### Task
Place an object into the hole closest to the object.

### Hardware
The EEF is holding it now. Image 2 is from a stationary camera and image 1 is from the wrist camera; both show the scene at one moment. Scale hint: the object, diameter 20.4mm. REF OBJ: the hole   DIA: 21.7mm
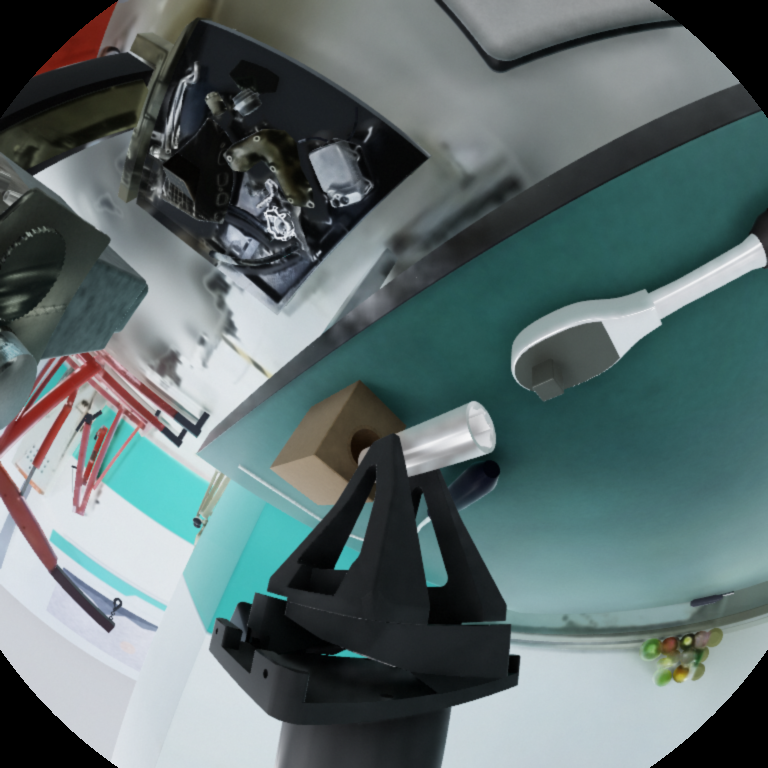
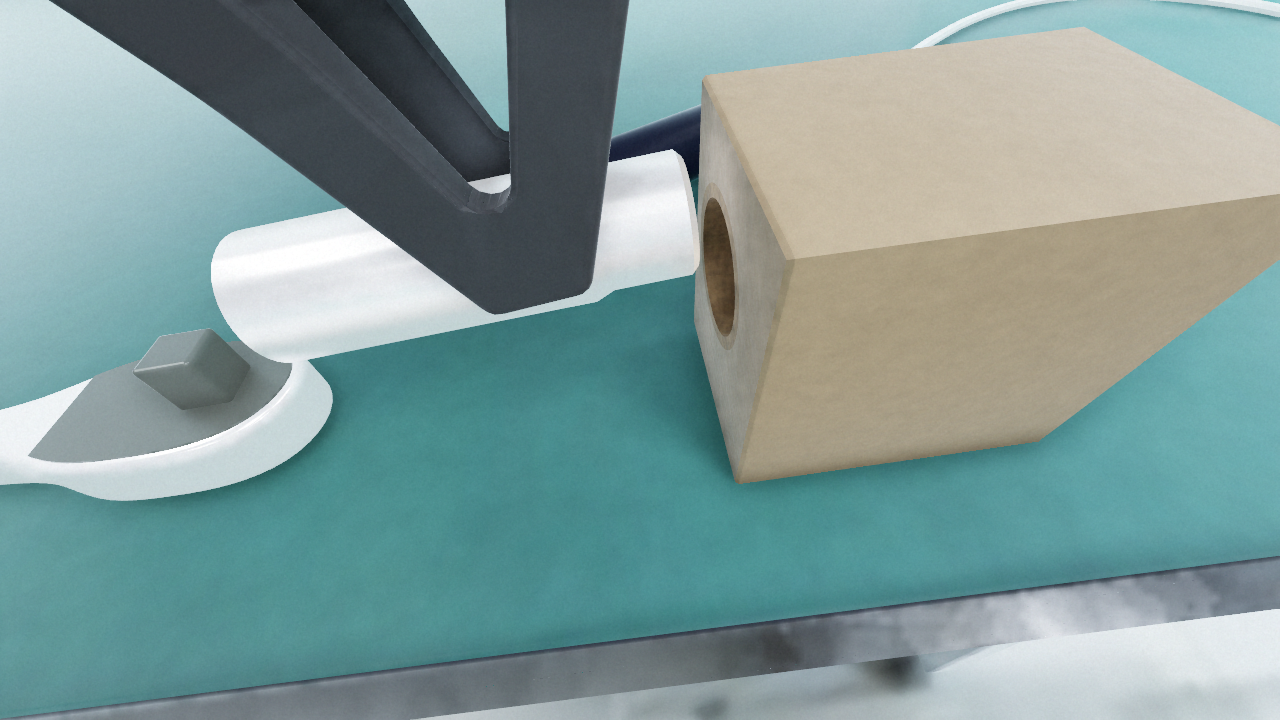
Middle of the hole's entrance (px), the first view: [367, 449]
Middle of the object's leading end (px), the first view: [371, 465]
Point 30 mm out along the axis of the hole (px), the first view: [409, 437]
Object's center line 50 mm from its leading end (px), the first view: [452, 437]
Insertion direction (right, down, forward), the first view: [-0.65, 0.32, 0.68]
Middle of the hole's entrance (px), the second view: [717, 269]
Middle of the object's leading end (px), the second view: [688, 213]
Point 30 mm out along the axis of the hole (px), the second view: [529, 294]
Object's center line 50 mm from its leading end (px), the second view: [364, 279]
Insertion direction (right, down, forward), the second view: [0.99, -0.14, 0.02]
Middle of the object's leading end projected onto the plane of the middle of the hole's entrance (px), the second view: [715, 209]
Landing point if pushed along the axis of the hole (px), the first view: [366, 466]
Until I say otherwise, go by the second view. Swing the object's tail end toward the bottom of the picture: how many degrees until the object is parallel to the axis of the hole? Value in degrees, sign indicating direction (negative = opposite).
-4
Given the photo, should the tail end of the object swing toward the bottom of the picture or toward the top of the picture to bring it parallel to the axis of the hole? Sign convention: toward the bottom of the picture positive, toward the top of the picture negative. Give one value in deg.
-4
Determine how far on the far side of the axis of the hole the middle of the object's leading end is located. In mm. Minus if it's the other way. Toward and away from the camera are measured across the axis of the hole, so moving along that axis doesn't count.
-2.6
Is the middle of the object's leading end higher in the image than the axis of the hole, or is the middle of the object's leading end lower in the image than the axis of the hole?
Higher
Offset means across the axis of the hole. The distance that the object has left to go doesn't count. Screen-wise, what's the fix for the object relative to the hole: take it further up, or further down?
Take it further down on the screen.
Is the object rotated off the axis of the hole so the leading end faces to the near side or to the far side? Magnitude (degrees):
Near side, 2°
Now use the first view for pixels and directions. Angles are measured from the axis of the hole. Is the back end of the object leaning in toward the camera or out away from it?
away
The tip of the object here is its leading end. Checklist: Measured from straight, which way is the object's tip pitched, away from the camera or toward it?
The tip is pitched 2° toward the camera.
